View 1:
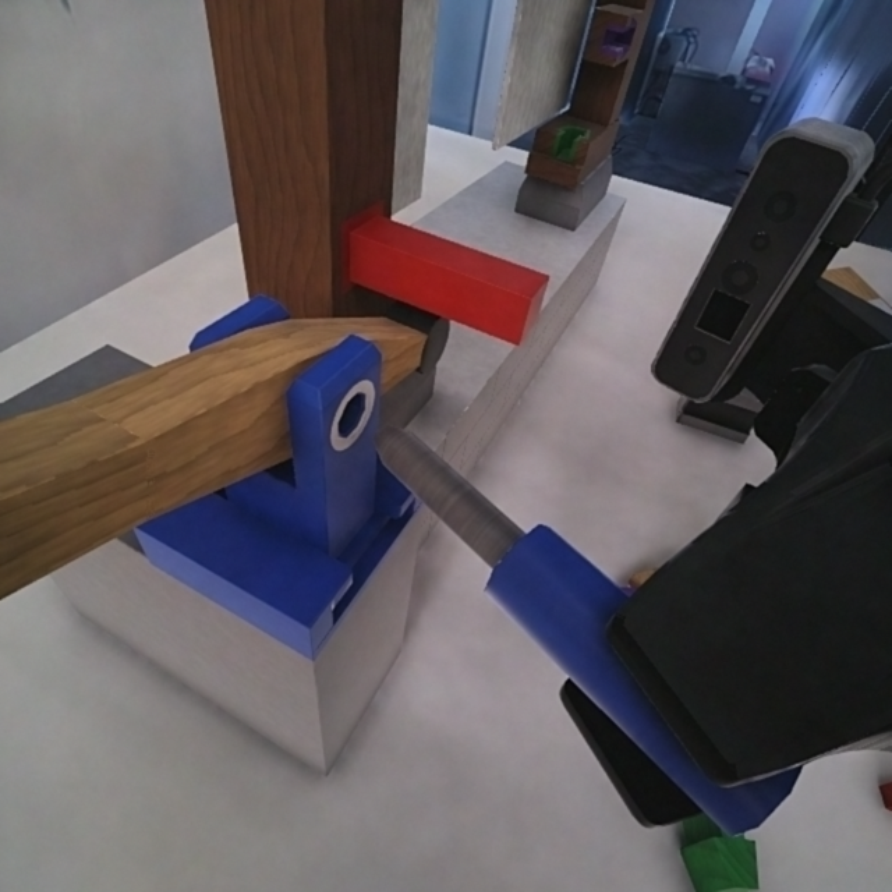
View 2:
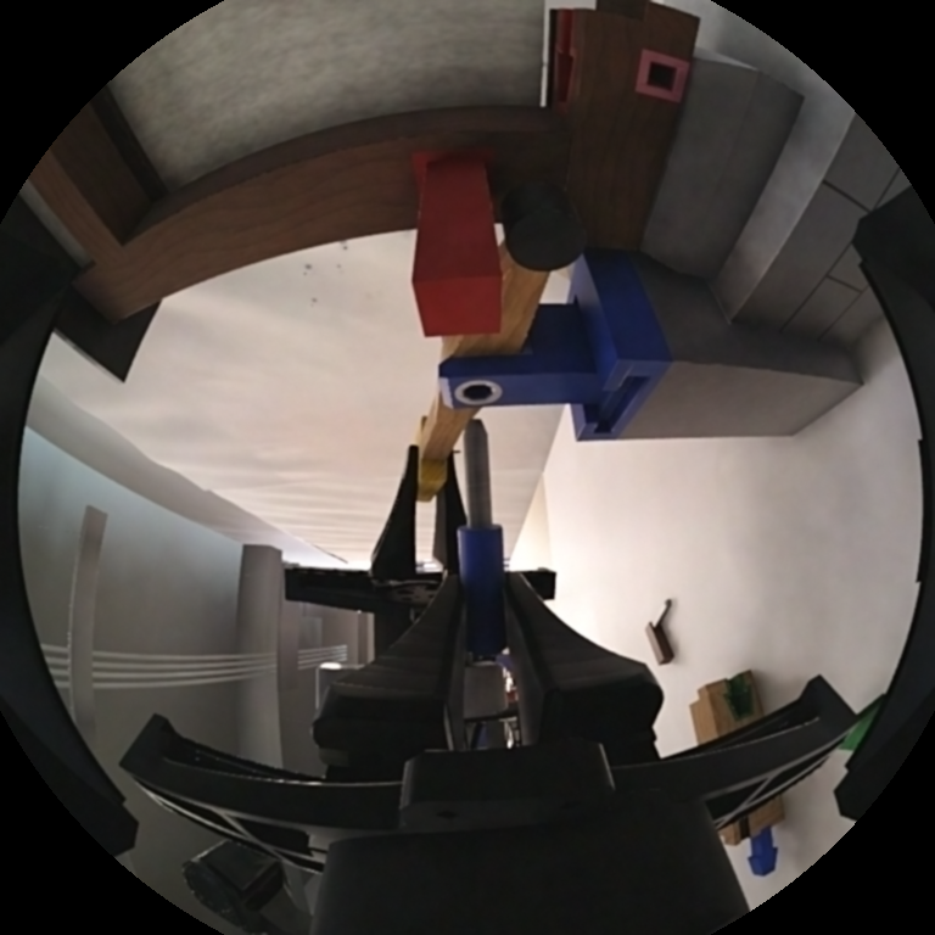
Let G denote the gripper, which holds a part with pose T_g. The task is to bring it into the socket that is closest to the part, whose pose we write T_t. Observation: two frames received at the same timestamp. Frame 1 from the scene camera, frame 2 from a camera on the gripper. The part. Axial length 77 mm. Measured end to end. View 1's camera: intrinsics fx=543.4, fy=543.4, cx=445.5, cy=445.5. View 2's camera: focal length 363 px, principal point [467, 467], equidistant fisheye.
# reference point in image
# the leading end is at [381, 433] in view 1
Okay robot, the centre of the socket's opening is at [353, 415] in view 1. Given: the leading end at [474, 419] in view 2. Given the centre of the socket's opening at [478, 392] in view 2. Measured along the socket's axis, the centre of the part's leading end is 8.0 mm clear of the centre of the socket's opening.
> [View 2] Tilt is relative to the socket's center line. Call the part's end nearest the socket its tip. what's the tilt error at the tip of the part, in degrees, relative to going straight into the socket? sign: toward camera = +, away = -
+19.4°
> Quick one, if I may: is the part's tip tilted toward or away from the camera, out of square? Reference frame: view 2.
Toward
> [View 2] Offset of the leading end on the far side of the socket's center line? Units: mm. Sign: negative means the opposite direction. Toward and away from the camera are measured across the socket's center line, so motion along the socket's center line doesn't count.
3
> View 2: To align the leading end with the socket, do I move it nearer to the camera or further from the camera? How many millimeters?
3 mm nearer
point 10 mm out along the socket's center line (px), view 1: [397, 436]
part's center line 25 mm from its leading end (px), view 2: [478, 498]
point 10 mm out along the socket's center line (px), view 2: [480, 420]
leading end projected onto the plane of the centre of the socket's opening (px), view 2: [473, 397]
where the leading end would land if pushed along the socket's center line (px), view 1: [345, 416]
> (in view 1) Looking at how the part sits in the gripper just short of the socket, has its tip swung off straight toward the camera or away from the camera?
Its tip has swung 13.2° away from the camera.
